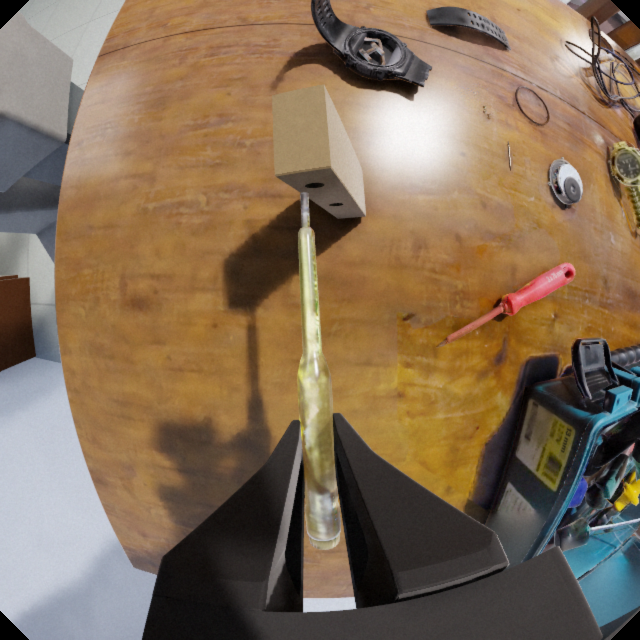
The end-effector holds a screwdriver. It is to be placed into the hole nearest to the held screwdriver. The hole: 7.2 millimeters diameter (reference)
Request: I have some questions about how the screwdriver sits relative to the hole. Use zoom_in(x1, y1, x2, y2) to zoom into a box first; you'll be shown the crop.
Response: zoom_in(260, 150, 390, 280)
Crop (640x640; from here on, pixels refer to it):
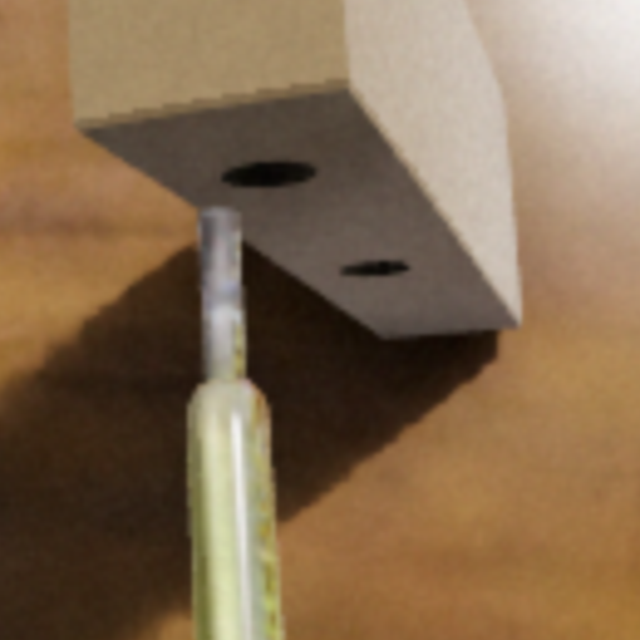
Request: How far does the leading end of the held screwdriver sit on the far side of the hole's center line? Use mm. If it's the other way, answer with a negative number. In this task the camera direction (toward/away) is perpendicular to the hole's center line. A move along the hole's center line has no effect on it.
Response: 1.5
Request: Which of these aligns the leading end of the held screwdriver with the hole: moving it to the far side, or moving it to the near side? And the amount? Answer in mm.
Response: Near side, 1.5 mm
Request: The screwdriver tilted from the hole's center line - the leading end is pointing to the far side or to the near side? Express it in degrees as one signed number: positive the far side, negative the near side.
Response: 8.7
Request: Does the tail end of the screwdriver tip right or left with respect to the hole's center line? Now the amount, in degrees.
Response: Left, 0.7 degrees
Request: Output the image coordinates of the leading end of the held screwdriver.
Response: [217, 211]
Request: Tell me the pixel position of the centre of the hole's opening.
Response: [269, 174]
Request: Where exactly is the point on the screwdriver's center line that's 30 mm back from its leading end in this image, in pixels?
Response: [237, 603]
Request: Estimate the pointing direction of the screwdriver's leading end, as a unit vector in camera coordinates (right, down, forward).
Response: [-0.05, -1.00, -0.03]
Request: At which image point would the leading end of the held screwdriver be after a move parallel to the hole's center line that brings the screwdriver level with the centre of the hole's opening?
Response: [216, 183]
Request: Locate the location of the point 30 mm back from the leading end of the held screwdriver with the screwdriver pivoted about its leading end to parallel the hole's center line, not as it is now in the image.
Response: [243, 606]
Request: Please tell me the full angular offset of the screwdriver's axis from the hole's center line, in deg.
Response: 8.7 degrees
